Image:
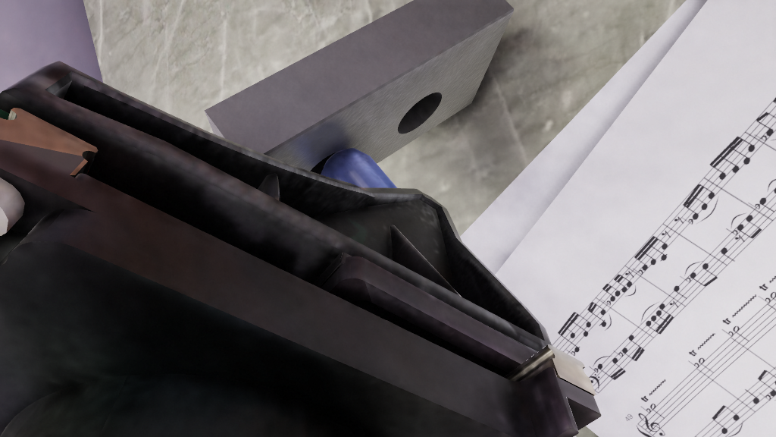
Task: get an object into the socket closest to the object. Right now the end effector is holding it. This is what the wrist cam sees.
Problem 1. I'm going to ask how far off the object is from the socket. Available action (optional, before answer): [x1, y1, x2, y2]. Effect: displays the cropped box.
[280, 90, 400, 210]
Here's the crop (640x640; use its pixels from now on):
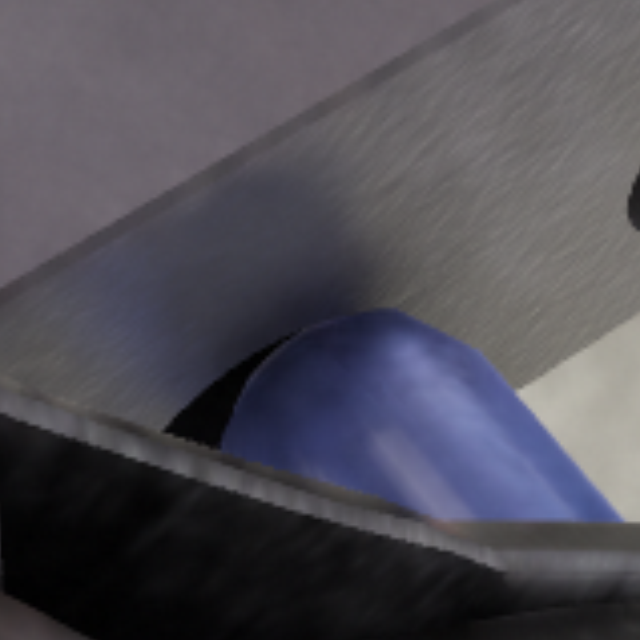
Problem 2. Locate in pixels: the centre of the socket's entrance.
x=254, y=431
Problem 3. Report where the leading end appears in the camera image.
x=299, y=373
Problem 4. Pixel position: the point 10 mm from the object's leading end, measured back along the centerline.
x=386, y=479
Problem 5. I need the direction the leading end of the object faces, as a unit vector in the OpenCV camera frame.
[-0.62, -0.74, 0.28]
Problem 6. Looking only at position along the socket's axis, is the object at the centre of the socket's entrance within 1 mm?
yes
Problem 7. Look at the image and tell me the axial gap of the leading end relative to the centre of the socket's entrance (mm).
0.6 mm
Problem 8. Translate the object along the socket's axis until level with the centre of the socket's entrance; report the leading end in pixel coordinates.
x=294, y=367
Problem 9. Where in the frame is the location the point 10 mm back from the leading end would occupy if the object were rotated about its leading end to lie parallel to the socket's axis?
x=386, y=482
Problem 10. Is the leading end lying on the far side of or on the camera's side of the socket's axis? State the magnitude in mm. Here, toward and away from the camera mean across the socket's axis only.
camera's side, 4.7 mm
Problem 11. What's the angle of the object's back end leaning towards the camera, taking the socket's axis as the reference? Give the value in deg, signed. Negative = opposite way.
2.9
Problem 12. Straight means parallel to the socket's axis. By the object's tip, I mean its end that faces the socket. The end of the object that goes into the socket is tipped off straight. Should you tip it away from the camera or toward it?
toward
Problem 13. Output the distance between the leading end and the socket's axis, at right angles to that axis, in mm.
6.7 mm
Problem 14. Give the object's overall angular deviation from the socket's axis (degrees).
3.1°
